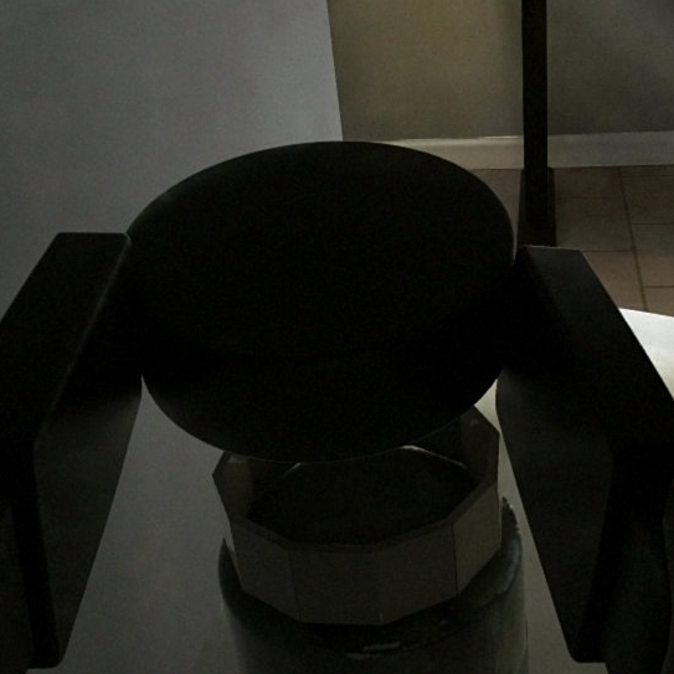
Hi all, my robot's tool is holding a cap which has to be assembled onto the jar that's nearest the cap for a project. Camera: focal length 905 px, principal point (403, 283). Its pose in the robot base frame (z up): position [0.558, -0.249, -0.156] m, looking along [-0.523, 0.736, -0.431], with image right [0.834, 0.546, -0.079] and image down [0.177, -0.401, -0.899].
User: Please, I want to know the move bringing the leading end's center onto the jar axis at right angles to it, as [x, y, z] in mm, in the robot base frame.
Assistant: [-0.8, 3.7, 0.0]
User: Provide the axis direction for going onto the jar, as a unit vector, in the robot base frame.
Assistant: [0.00, 0.00, -1.00]
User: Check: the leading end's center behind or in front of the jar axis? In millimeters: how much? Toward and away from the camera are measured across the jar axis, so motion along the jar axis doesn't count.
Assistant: In front, 3 mm
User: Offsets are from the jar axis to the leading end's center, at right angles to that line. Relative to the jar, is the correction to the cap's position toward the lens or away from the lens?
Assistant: Away from the lens
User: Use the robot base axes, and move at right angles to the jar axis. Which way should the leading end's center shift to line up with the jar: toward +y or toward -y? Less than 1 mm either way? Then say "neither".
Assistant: +y
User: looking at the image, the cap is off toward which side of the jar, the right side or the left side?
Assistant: the left side
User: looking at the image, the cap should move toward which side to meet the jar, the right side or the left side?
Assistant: the right side
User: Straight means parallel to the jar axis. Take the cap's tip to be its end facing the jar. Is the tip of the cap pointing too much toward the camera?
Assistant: No
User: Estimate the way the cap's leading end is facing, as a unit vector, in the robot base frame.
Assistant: [-0.12, 0.15, -0.98]
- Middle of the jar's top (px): (357, 453)
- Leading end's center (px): (327, 330)
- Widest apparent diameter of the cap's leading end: 372 px
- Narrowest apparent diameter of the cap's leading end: 233 px
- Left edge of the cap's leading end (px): (140, 356)
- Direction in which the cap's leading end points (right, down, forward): [0.06, 0.80, 0.60]
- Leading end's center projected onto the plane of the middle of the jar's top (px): (345, 470)
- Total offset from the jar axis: 4 mm
